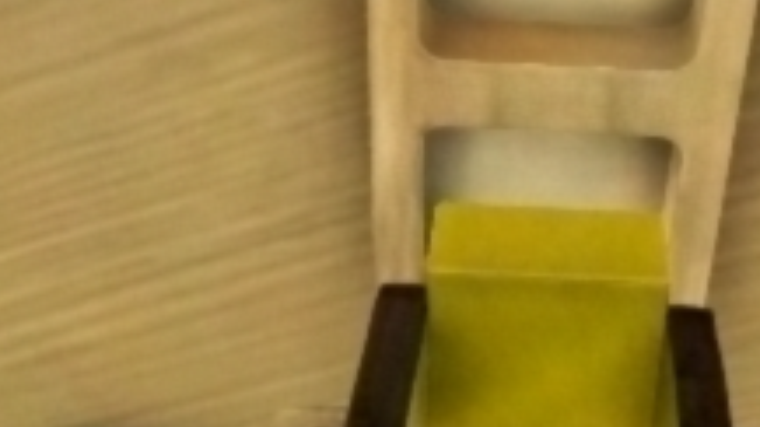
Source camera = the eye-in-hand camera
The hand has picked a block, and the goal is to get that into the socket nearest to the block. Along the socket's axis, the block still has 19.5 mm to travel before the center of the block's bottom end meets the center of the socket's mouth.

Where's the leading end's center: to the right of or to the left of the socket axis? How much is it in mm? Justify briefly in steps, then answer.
Leading end at (545, 293), socket at (544, 232)
Gap along the axis ≈ 19.5 mm
Pushed straight in, it lands at (545, 206)
Its miss has a component of 0.9 px to the right
Scale that way ≈ 6.45 px/mm
Offset = 0.9 / 6.45 = 0.1 mm
So: 0.1 mm right
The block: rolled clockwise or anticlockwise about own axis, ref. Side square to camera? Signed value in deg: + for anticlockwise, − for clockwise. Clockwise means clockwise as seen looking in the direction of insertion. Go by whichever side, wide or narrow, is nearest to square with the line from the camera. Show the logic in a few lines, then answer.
Across its leading end, its midline runs from (435, 287) to (655, 298)
Square to the camera, that would run from (435, 290) to (655, 296)
So it's rolled about 1° clockwise
So: -1
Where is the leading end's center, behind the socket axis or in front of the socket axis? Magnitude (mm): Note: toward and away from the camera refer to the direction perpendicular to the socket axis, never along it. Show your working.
Leading end at (545, 293), socket at (544, 232)
Gap along the axis ≈ 19.5 mm
Pushed straight in, it lands at (545, 206)
Its miss has a component of 25.7 px toward the viewer
Scale that way ≈ 4.92 px/mm
Offset = 25.7 / 4.92 = 5.2 mm
So: 5.2 mm in front
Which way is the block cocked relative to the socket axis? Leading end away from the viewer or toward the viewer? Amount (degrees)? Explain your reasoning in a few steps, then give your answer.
Leading end at (545, 293)
10 mm back along its center line: (544, 337)
If it were straight, that would be at (545, 342)
The difference has a component of 4.9 px toward the viewer
At about 5.13 px/mm, that's 4.9 / 5.13 = 1.0 mm
Its rear end leans asin(1.0 / 10) = 6° that way, so its leading end points away from the viewer
So: 6 degrees away
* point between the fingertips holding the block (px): (543, 348)
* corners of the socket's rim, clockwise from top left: (418, 125), (685, 138), (657, 327), (417, 317)
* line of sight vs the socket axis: 41 degrees
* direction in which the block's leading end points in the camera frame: [0.01, -0.57, 0.82]
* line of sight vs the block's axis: 38 degrees
